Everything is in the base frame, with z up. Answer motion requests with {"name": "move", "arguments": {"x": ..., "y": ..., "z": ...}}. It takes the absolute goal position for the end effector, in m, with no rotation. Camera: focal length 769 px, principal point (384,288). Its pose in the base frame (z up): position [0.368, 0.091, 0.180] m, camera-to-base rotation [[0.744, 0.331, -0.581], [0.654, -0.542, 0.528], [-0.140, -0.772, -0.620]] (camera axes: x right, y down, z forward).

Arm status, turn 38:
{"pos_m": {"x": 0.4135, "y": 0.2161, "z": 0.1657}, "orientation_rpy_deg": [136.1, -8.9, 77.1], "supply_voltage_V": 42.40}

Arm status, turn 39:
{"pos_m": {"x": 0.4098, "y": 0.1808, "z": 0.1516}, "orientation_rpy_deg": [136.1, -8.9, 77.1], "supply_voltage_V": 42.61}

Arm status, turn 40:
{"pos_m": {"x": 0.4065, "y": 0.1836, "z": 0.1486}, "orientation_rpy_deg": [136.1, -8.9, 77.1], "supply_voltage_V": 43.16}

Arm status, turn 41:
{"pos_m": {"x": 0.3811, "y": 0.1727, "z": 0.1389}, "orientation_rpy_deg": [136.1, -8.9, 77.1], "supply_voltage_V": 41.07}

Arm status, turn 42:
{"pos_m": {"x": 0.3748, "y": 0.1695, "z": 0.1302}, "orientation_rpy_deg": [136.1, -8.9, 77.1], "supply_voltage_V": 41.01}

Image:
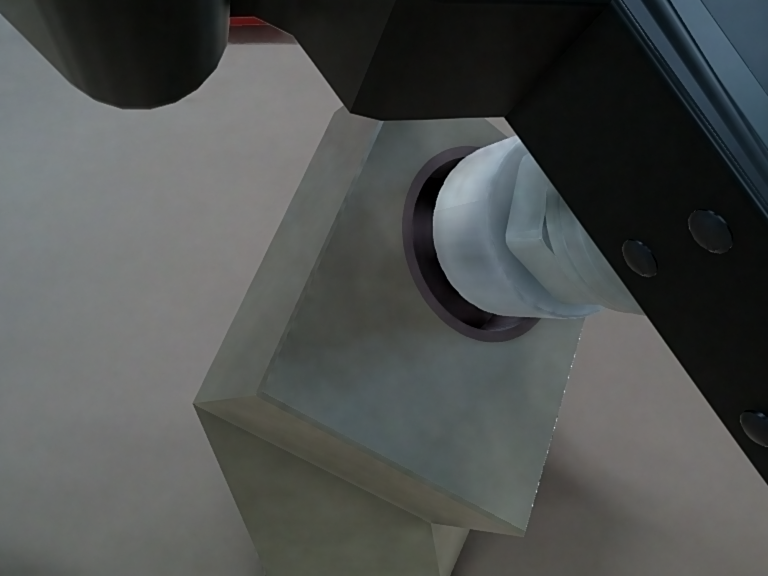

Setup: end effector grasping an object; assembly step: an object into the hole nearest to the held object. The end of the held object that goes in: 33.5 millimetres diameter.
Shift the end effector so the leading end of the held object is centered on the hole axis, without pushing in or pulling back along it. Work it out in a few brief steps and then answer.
Now at {"x": 0.3748, "y": 0.1695, "z": 0.1302}
Move by {"x": 0.0002, "y": -0.0015, "z": -0.0003}
x: 0.3748 + 0.0002 = 0.3750
y: 0.1695 - 0.0015 = 0.1680
z: 0.1302 - 0.0003 = 0.1299
=> {"name": "move", "arguments": {"x": 0.3750, "y": 0.1680, "z": 0.1299}}
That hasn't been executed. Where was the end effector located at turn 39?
{"x": 0.4098, "y": 0.1808, "z": 0.1516}
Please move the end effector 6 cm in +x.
{"name": "move", "arguments": {"x": 0.4348, "y": 0.1695, "z": 0.1302}}
